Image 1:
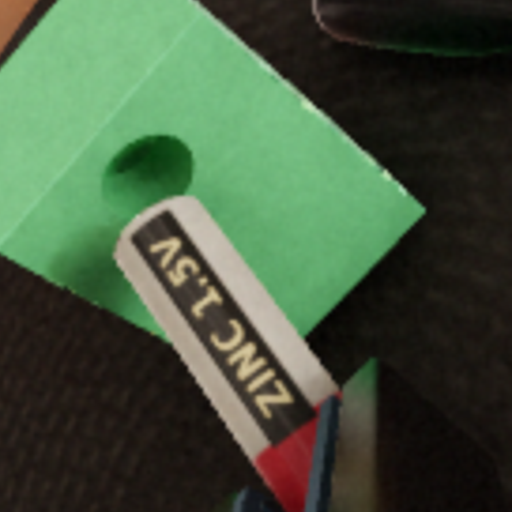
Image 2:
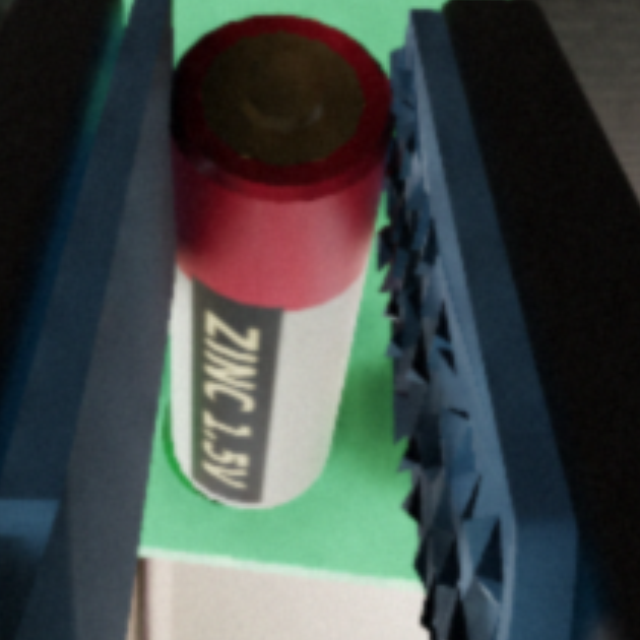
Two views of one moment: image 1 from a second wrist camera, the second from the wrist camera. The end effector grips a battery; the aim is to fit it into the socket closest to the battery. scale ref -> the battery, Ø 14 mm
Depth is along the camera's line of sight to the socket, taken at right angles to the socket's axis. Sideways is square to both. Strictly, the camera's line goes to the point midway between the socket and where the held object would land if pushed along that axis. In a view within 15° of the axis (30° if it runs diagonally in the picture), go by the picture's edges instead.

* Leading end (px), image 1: (154, 226)
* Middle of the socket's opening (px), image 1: (148, 178)
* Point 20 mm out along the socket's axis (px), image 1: (208, 258)
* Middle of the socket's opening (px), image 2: (237, 430)
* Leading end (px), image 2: (251, 441)
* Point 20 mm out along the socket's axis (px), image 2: (208, 397)
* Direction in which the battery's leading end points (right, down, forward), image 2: [-0.09, 0.43, 0.90]
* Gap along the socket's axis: 10 mm
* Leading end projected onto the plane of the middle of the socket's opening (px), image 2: (263, 454)
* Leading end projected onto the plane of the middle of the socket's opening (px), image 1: (126, 186)

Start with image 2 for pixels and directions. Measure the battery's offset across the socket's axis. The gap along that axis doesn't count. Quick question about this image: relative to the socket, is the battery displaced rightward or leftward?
It's displaced rightward.

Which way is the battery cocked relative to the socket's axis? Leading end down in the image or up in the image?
Down

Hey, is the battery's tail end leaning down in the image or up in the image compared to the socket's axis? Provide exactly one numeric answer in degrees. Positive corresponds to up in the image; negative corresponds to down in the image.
17

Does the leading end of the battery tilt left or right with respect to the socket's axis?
Left

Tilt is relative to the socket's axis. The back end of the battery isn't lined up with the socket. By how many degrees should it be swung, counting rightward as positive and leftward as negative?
-8°

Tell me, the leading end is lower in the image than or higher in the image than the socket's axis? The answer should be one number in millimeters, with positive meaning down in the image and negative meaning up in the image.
2

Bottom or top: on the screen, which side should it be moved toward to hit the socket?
top

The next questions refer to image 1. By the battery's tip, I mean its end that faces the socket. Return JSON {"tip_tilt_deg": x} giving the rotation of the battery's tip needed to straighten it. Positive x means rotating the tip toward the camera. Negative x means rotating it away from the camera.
{"tip_tilt_deg": -19}

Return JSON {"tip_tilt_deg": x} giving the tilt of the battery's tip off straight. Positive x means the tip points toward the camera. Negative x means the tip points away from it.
{"tip_tilt_deg": 19}
